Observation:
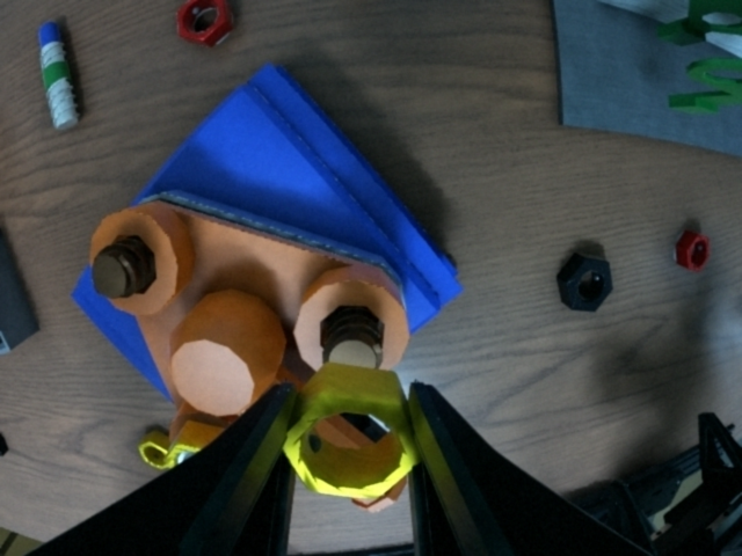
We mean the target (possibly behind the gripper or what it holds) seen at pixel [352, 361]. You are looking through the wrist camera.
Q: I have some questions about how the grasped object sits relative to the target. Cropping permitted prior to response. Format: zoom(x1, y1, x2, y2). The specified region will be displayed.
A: zoom(270, 310, 450, 490)
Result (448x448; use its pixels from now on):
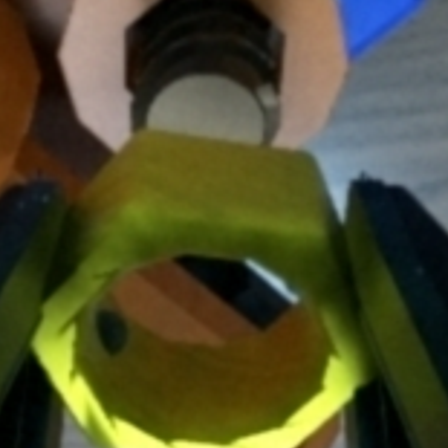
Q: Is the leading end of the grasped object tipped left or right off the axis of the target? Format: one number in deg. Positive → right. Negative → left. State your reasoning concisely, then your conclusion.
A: Leading end at (204, 261)
10 mm back along its center line: (202, 317)
If it were straight, that would be at (205, 323)
The difference has a component of 2.2 px left
At about 10.44 px/mm, that's 2.2 / 10.44 = 0.2 mm
Its tail end leans asin(0.2 / 10) = 1° that way, so its leading end points right
So: 1
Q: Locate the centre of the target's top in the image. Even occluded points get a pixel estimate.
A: (205, 127)
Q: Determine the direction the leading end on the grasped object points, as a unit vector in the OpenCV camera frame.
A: [-0.03, -0.23, 0.97]
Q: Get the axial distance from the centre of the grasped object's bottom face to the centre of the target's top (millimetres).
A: 28.1
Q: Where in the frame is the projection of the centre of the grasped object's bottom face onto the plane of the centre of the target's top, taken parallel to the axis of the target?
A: (204, 128)
